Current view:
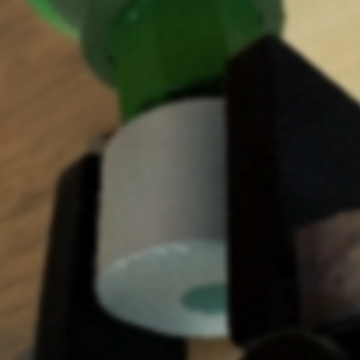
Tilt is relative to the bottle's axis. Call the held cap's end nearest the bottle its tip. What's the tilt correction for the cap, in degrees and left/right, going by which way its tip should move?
8° left

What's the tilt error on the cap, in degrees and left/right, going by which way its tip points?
8° right

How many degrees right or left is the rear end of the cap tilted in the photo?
8° left.
